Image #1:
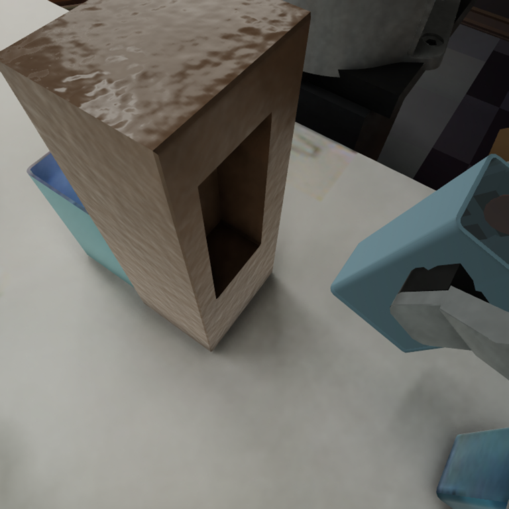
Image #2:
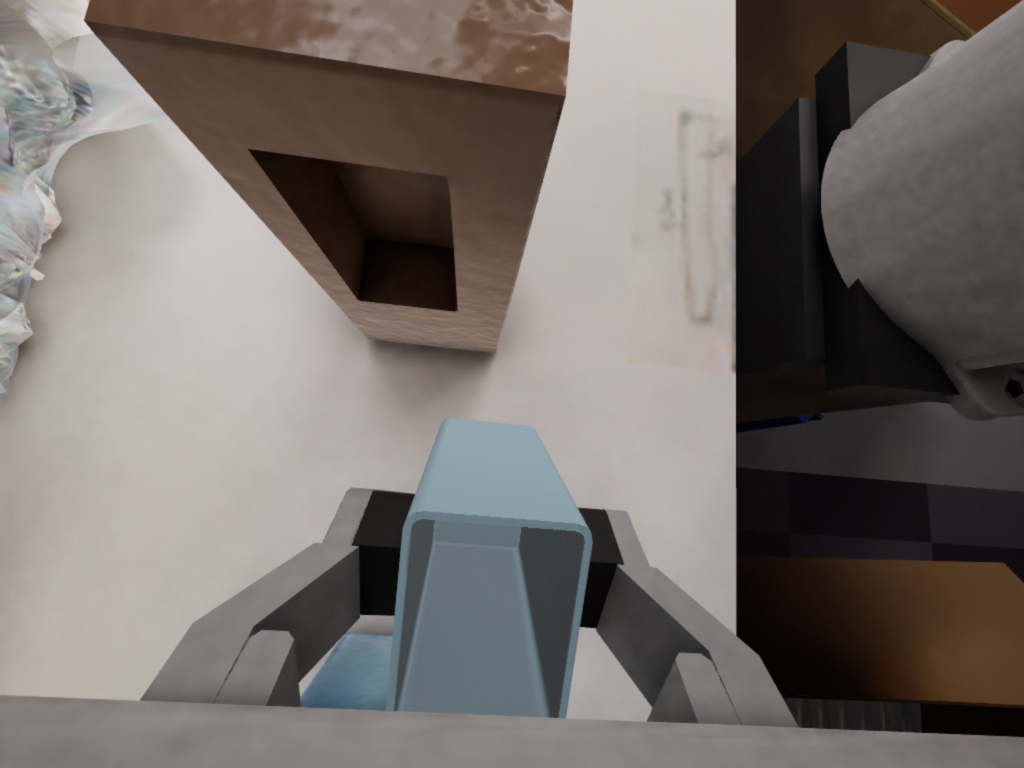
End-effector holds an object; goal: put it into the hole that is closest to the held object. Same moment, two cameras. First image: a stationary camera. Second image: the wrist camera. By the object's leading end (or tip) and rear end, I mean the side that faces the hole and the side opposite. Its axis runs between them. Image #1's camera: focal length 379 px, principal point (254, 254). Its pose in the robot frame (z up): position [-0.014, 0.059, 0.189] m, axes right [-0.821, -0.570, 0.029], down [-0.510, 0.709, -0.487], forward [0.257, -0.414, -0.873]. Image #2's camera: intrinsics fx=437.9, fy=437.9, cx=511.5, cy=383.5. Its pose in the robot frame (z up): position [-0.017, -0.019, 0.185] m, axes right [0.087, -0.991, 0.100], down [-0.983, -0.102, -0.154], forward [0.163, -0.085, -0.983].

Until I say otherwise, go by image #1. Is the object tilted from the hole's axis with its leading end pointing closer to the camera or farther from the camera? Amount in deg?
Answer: Closer, 14 deg
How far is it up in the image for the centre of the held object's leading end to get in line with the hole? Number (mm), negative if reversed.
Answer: -22.2
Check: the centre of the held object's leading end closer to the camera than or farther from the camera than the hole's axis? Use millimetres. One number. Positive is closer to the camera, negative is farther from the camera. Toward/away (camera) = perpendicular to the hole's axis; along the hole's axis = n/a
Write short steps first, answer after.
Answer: Image #1: leading end at (393, 233), hole at (238, 223)
Image #2: leading end at (494, 453), hole at (389, 258)
Let g be the gap along the axis, d the offset away from image #1's camera, and s the offset downward in image #1
s ≈ -22.2 mm
In image #1 it looks 46.1 mm out along the axis: 0.94 g + 0.33 d + 0.03 s = 46.1
In image #2 it looks 29.1 mm across the axis (right is positive): 0.73 d - 0.69 s = 29.1
Solving: g = 43.1 mm, d = 18.9 mm
Final answer: -18.9
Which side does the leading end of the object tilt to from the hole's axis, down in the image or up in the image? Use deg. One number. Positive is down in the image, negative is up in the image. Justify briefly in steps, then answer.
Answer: Leading end at (393, 233)
10 mm back along its center line: (416, 252)
If it were straight, that would be at (420, 248)
The difference has a component of 5.1 px down in the image
At about 3.07 px/mm, that's 5.1 / 3.07 = 1.7 mm
Its rear end leans asin(1.7 / 10) = 10° that way, so its leading end points up in the image
Final answer: -10
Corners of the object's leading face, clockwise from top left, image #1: (360, 240), (491, 150), (452, 222), (327, 289)
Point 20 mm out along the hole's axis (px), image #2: (377, 340)
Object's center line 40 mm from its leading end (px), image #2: (475, 611)
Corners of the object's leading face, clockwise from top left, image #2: (442, 416), (536, 425), (592, 524), (407, 509)
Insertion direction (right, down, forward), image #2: [0.09, -0.98, 0.16]
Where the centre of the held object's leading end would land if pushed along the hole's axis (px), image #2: (510, 279)
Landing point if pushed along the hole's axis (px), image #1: (285, 175)
